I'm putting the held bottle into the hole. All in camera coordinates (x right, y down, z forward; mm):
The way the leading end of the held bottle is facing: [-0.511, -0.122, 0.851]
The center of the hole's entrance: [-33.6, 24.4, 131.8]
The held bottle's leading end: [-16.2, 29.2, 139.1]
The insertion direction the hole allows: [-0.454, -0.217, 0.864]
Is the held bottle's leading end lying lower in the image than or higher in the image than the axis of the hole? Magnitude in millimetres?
6.4 mm lower
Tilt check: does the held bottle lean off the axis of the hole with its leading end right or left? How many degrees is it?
4 degrees left
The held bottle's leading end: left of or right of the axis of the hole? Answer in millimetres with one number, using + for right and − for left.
18.2
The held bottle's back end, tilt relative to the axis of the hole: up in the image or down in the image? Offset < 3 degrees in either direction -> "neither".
up
